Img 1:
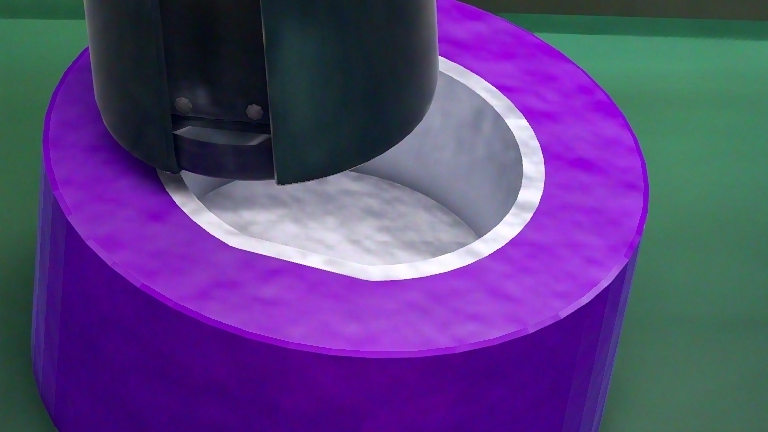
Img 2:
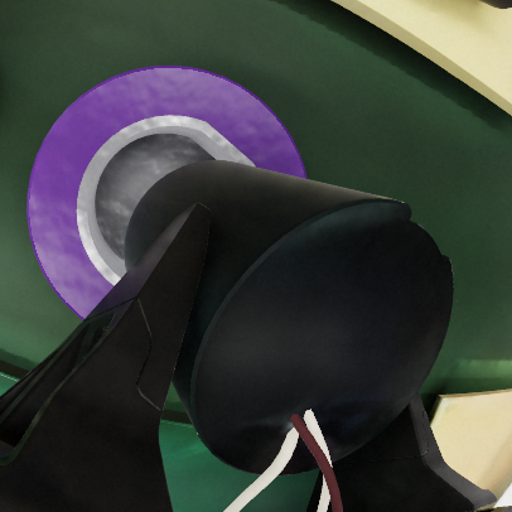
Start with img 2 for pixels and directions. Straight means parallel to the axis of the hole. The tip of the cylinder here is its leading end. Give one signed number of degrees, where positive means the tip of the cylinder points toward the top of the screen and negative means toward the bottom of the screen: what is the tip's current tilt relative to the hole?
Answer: 6

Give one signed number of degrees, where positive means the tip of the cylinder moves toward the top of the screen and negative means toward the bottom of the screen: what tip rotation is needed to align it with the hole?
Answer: -6

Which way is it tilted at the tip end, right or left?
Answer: left

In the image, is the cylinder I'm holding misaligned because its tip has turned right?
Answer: No

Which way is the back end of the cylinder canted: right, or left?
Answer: It's canted right.

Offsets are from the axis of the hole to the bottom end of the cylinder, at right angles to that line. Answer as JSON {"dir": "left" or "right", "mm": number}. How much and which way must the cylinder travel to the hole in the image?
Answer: {"dir": "left", "mm": 14.7}

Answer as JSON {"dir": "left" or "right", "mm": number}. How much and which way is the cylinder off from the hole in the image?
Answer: {"dir": "right", "mm": 14.7}

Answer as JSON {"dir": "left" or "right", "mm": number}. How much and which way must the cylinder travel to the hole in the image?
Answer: {"dir": "left", "mm": 14.7}

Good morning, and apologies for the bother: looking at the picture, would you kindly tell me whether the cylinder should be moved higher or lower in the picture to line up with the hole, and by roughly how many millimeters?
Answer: Higher, by 14.0 mm

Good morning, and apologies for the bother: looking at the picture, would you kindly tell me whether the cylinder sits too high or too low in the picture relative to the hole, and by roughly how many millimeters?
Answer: Too low, by 14.0 mm
